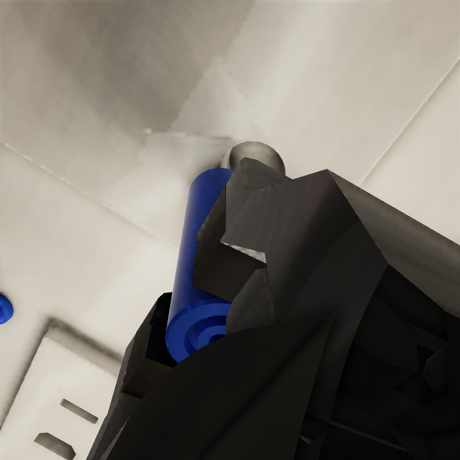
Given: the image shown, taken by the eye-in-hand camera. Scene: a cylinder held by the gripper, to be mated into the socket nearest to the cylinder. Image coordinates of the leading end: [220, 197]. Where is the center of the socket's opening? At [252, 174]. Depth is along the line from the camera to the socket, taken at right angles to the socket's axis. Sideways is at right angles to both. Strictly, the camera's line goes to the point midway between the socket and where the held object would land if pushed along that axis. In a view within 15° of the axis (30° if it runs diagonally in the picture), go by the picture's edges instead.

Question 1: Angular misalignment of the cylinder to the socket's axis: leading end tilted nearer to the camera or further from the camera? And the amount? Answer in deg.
1 degree nearer
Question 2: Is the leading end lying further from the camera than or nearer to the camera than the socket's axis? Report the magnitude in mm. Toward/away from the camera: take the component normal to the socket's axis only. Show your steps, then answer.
Leading end at [220, 197], socket at [252, 174]
Gap along the axis ≈ 4.8 mm
Pushed straight in, it lands at [223, 191]
Its miss has a component of 28.7 px further from the camera
Scale that way ≈ 3.65 px/mm
Offset = 28.7 / 3.65 = 7.9 mm
Answer: 7.9 mm further
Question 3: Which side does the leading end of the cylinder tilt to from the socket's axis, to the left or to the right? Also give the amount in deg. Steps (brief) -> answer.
Leading end at [220, 197]
30 mm back along its center line: [220, 266]
If it were straight, that would be at [187, 248]
The difference has a component of 36.7 px to the right
At about 5.36 px/mm, that's 36.7 / 5.36 = 6.8 mm
Its back end leans asin(6.8 / 30) = 13° that way, so its leading end points to the left
Answer: 13 degrees left
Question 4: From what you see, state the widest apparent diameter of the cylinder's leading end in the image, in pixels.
64
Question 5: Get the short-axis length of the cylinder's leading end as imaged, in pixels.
57
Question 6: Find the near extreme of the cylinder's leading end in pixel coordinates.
[234, 170]
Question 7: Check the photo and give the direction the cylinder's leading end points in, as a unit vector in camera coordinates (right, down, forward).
[-0.02, -0.50, 0.86]
